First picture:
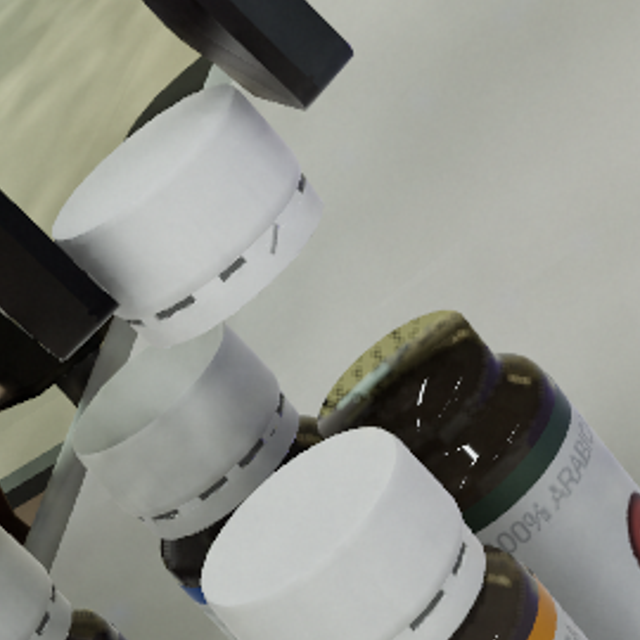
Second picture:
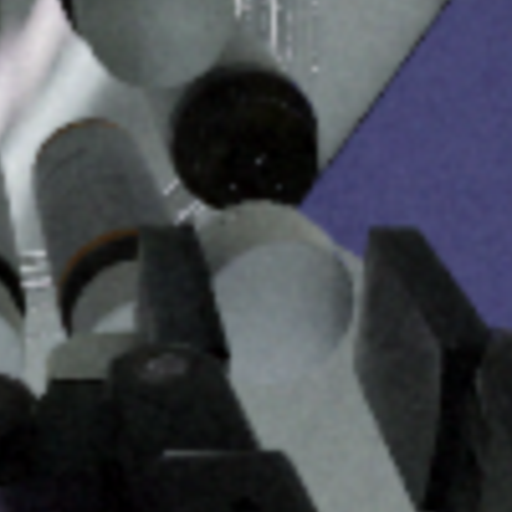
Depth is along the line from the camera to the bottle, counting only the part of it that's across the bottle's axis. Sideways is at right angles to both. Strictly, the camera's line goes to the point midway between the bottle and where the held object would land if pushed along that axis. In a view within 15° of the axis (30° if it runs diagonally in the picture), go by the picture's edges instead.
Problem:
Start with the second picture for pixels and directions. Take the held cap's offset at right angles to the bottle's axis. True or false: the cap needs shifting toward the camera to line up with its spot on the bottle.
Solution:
True
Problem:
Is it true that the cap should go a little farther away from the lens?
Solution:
No
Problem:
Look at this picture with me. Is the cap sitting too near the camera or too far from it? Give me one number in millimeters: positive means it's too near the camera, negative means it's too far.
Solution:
-3.0 mm
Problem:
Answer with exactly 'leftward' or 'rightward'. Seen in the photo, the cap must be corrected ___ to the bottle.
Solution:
rightward
